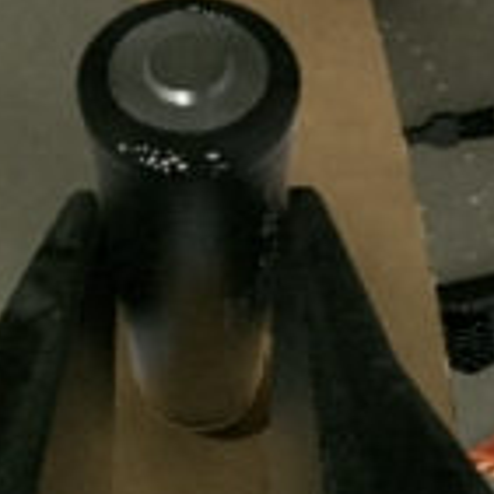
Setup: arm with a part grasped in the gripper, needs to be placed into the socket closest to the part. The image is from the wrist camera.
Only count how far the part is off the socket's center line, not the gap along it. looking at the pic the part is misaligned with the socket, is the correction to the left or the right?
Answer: to the right
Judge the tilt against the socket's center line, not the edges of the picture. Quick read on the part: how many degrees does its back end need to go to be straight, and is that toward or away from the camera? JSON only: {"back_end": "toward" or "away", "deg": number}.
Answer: {"back_end": "away", "deg": 10}
